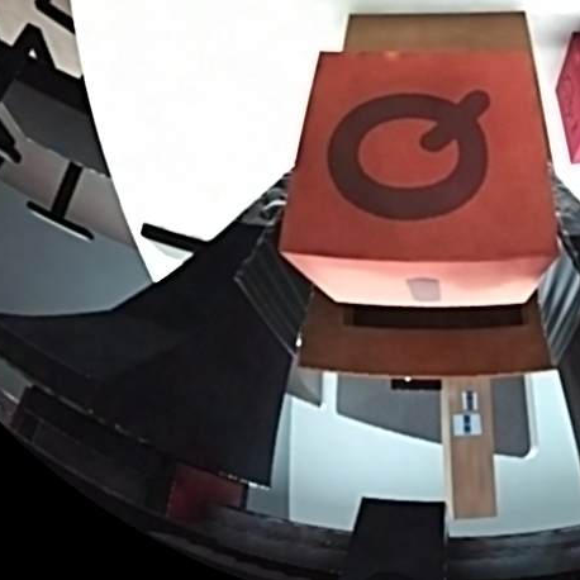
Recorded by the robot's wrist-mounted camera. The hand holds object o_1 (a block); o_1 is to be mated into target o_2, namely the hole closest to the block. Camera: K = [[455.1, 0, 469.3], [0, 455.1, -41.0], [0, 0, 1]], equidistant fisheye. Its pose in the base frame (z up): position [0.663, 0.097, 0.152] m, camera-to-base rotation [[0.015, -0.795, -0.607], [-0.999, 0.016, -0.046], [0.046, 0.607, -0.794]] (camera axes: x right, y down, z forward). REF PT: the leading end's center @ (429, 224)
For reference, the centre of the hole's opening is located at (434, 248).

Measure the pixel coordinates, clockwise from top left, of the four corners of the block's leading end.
(350, 150), (508, 150), (524, 302), (335, 301)
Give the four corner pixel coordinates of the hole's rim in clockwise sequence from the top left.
(355, 174), (512, 172), (529, 324), (343, 325)
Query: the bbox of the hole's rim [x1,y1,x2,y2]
[343, 172, 529, 325]
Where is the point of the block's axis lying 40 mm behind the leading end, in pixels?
(421, 164)
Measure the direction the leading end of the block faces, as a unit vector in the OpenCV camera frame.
[-0.03, 0.80, 0.60]
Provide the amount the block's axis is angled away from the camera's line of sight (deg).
20 degrees
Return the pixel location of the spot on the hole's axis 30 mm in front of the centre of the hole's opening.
(428, 217)
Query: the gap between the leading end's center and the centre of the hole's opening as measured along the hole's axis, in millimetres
17 mm
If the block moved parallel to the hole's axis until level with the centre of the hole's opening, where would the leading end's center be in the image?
(432, 241)
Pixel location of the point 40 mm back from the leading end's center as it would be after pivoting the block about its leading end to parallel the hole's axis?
(418, 165)
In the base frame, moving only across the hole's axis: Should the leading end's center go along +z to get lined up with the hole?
Yes
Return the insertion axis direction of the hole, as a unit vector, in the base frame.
[-1.00, 0.00, 0.00]
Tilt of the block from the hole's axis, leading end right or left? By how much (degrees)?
Left, 1 degree
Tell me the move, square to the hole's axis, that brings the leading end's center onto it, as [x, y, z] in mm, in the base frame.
[0.0, -0.5, 2.6]
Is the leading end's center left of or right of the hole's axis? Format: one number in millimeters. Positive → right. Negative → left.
0
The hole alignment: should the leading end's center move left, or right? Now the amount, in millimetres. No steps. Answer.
0 mm
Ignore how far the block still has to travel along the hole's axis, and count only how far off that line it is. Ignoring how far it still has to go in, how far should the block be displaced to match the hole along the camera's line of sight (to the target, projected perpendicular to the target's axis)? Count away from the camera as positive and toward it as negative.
-3 mm
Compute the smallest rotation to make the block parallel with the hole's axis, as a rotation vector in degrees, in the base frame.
[0, 0, 1]
